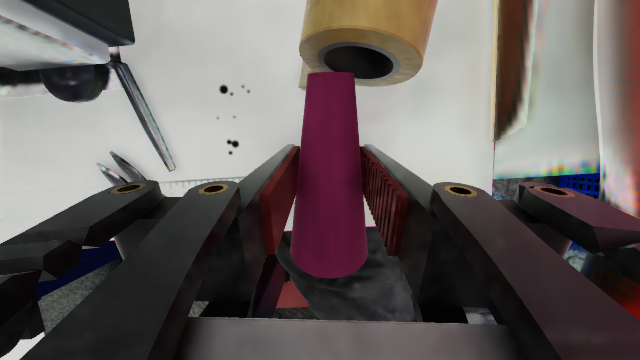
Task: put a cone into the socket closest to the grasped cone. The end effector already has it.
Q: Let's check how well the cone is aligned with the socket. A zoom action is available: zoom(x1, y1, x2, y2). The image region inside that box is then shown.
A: zoom(180, 0, 490, 310)
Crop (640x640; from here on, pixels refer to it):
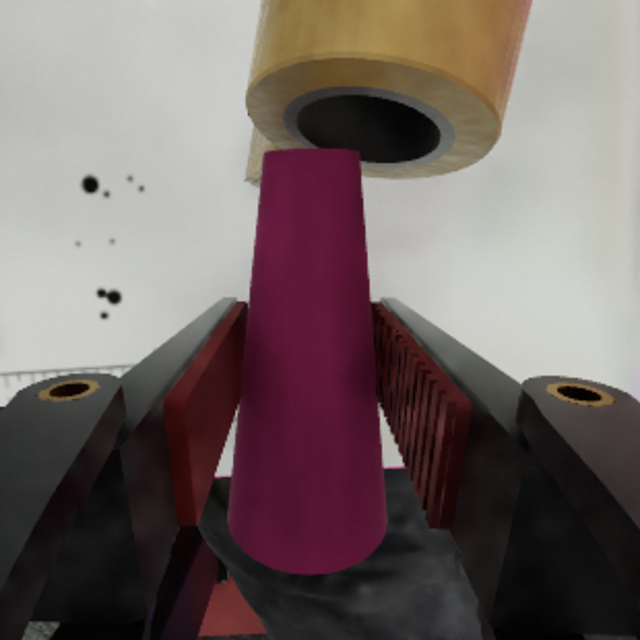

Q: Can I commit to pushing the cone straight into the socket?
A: No. Swing the cone's rear end 10° left and 16° to the near side, pivoting on its leading end. Shift the cone 11 mm right and 4 mm to the near side. Then slide it straight in.

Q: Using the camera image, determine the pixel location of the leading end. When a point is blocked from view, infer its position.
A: [311, 152]

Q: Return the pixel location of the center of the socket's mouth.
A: [366, 134]

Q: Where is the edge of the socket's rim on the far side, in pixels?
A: [357, 160]

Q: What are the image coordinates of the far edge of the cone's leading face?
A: [310, 156]

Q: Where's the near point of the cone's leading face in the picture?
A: [311, 147]

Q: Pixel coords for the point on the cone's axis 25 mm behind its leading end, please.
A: [310, 266]

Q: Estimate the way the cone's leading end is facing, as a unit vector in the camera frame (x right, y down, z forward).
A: [-0.01, -0.92, -0.39]

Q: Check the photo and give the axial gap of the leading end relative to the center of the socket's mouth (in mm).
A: 4

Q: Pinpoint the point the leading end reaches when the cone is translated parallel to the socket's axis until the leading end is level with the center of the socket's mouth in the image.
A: [314, 132]

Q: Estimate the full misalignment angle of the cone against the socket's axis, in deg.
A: 19
